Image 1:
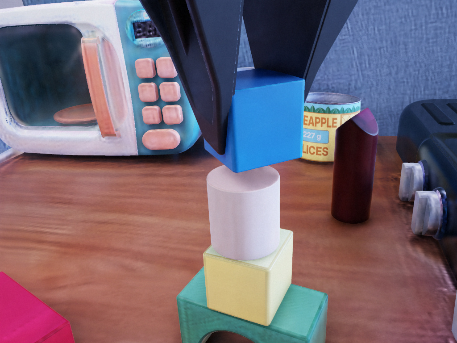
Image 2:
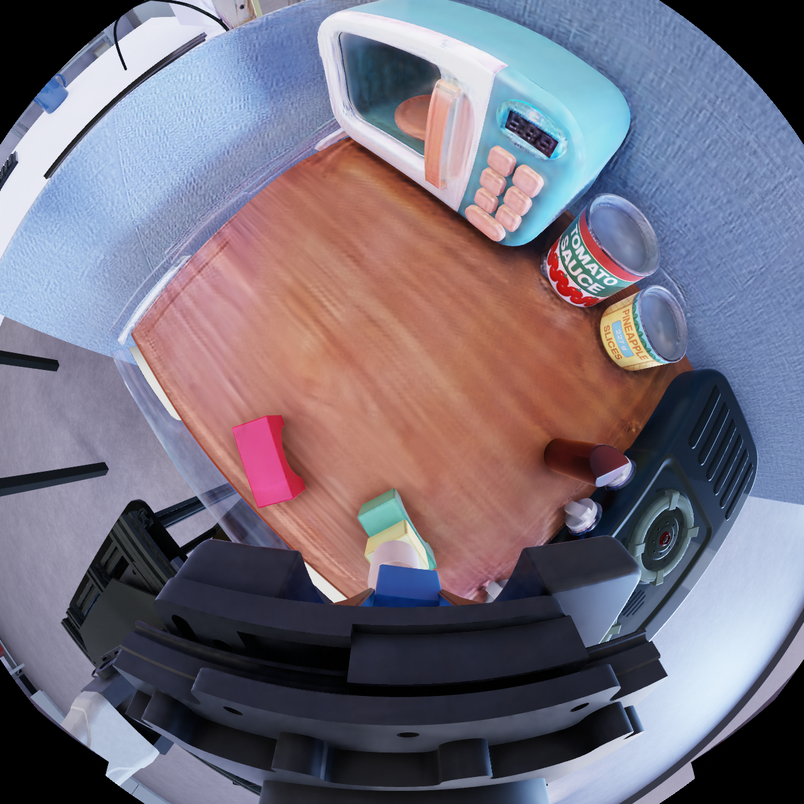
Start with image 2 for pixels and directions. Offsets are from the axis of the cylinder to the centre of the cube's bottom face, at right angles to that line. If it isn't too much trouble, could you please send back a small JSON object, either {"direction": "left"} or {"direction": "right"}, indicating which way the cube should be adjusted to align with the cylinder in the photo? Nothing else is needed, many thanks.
{"direction": "left"}
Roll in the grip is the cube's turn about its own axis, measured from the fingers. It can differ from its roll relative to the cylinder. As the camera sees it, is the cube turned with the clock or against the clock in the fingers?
with
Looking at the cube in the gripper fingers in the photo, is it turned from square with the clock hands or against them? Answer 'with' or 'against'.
with
